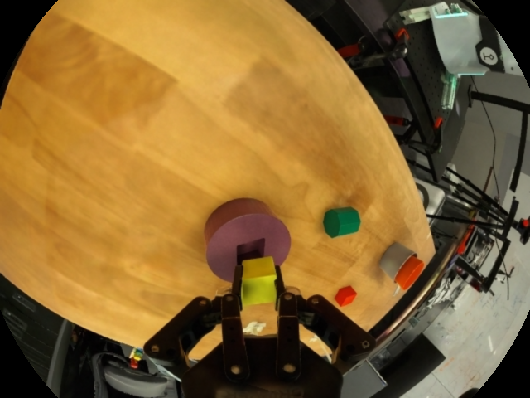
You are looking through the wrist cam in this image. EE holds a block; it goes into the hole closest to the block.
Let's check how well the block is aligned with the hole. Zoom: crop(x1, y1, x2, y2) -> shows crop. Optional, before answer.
crop(210, 220, 310, 320)
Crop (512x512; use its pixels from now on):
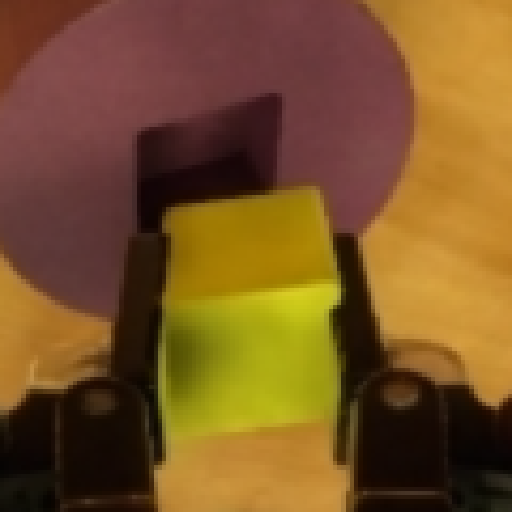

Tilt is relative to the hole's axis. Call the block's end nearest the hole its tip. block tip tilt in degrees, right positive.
10

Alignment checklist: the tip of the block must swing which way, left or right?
left

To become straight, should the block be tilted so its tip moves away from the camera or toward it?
It should be tilted so its tip moves toward the camera.

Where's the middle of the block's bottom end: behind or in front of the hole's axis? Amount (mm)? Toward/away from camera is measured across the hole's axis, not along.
4.4 mm behind

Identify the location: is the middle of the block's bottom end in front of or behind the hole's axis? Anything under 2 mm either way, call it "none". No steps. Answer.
behind

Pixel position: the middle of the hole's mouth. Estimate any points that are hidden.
x=208, y=171

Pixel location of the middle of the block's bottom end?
x=241, y=261

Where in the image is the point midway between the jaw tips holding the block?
x=243, y=273

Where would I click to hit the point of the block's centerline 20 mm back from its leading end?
x=244, y=317

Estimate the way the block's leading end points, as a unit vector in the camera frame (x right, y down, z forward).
[-0.06, -0.16, 0.99]

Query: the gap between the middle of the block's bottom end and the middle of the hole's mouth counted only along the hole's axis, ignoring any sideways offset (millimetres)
22.7

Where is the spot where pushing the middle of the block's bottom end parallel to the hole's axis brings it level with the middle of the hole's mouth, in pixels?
x=208, y=188
